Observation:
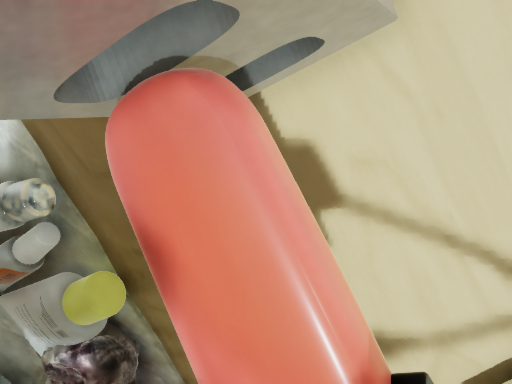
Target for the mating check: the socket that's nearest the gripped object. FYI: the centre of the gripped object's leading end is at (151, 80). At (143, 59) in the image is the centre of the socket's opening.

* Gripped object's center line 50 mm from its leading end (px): (255, 305)
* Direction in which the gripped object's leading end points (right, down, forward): [-0.41, -0.91, -0.09]
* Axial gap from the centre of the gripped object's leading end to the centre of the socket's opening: 3.0 mm
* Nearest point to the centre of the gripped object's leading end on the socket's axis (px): (148, 74)
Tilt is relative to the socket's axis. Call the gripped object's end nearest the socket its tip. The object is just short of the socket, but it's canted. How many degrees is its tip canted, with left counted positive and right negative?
+5°
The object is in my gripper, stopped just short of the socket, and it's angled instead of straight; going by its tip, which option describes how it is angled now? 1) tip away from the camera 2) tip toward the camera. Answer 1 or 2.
2
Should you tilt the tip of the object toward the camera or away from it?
away
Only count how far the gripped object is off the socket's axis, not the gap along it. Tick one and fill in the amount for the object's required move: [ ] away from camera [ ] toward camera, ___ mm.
Toward camera, 3.8 mm
